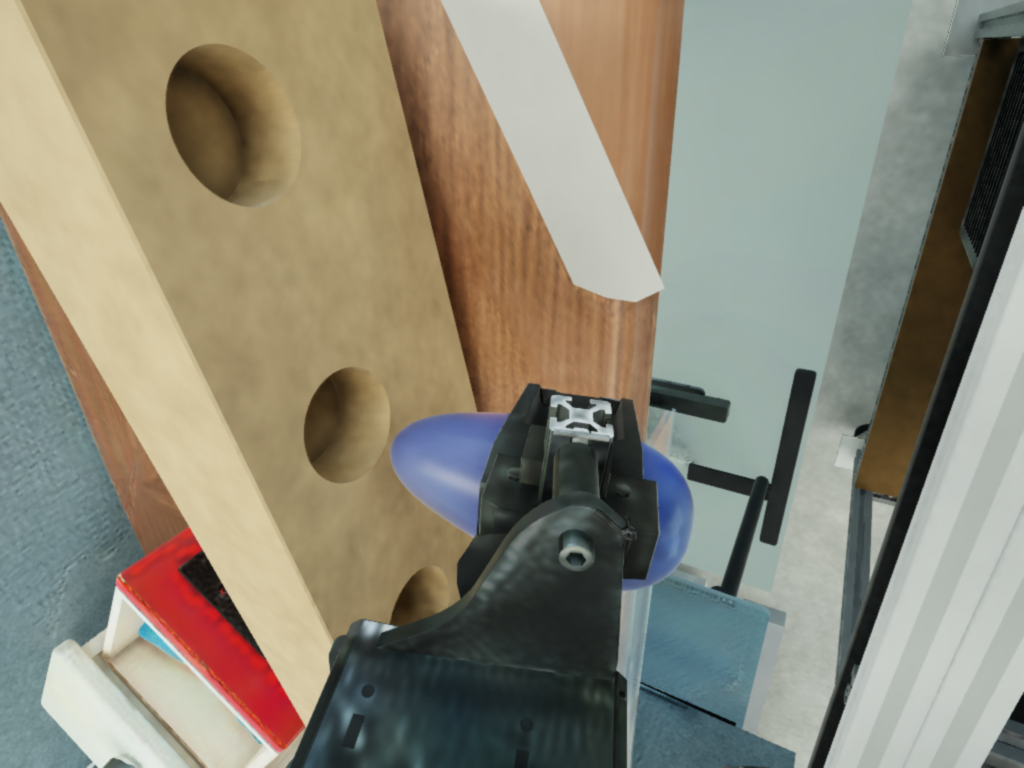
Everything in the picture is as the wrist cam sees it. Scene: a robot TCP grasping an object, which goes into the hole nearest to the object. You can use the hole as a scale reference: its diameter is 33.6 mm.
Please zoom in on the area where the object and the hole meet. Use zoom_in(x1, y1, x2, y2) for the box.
zoom_in(130, 0, 760, 630)
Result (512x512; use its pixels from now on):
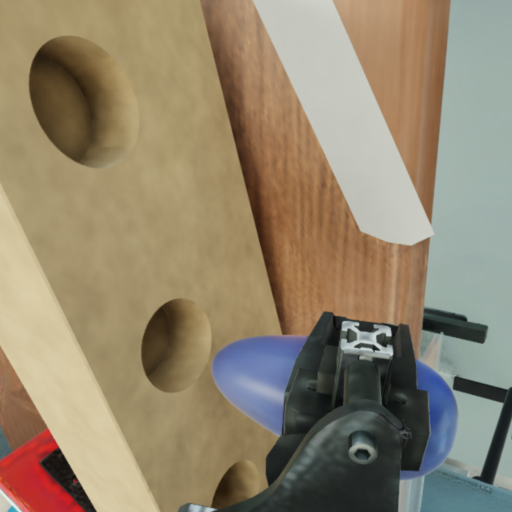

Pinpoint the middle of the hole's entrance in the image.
(179,345)

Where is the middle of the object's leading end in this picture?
(214,361)

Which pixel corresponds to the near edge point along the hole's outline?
(142,338)

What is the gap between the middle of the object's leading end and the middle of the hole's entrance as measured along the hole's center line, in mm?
14.9 mm

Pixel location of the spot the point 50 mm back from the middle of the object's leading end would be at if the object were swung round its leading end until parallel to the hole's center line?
(348,385)

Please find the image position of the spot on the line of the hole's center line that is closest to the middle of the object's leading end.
(212,351)

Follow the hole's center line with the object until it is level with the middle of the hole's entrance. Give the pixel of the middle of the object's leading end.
(182,355)

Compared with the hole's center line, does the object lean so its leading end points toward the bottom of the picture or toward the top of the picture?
Up

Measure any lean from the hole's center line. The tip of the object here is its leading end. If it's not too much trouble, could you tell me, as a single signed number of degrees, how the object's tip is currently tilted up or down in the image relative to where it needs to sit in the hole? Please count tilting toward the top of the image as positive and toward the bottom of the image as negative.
+6.2°

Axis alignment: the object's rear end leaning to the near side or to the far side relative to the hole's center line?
Far side

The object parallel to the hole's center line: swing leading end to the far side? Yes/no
Yes

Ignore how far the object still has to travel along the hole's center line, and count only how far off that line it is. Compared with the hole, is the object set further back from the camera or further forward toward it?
Further back

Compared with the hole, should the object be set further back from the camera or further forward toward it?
Further forward
